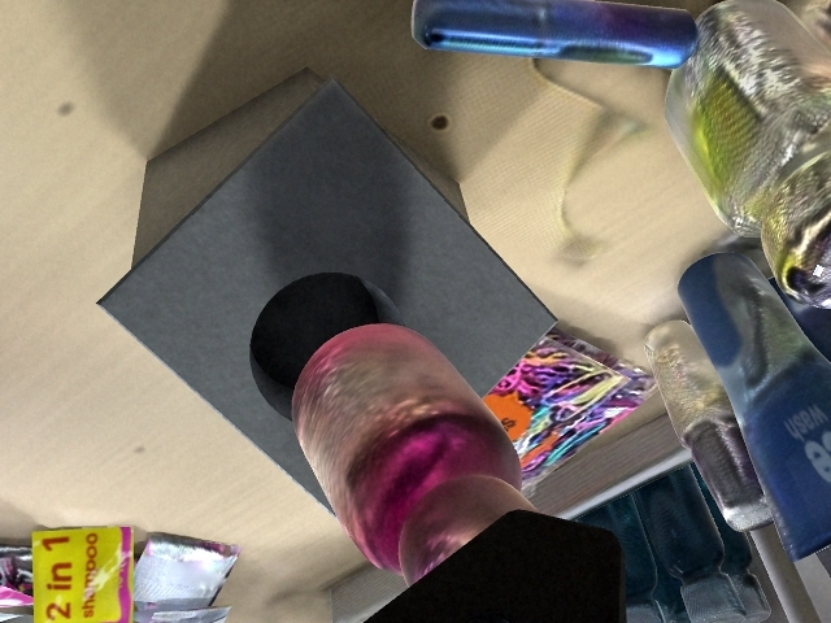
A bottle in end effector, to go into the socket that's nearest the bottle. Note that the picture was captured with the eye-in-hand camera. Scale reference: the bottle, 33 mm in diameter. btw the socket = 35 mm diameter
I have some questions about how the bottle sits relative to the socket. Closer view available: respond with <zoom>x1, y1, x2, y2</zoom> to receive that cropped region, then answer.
<zoom>130, 180, 530, 580</zoom>
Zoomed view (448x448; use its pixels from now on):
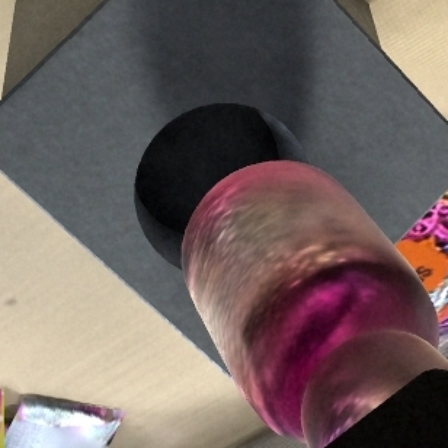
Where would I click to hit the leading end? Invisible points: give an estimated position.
(266, 237)
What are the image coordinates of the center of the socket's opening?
(225, 192)
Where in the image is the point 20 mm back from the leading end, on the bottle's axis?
(300, 289)
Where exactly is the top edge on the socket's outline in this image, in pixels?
(224, 102)
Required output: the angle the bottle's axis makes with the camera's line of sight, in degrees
30
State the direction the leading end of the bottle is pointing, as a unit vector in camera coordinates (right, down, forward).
[-0.33, -0.32, 0.89]
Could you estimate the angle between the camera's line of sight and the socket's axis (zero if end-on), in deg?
12
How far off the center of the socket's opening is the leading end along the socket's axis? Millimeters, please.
Can't tell exactly when looking along the axis: probably 9 to 28 mm. A side view would settle it.
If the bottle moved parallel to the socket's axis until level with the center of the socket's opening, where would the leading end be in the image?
(254, 221)
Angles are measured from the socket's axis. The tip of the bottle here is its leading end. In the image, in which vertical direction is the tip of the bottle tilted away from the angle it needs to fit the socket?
Up
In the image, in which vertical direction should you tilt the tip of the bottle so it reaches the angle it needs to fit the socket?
Down
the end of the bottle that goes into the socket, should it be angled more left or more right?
right
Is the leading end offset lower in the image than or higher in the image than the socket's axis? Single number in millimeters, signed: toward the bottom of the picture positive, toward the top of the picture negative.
6.2
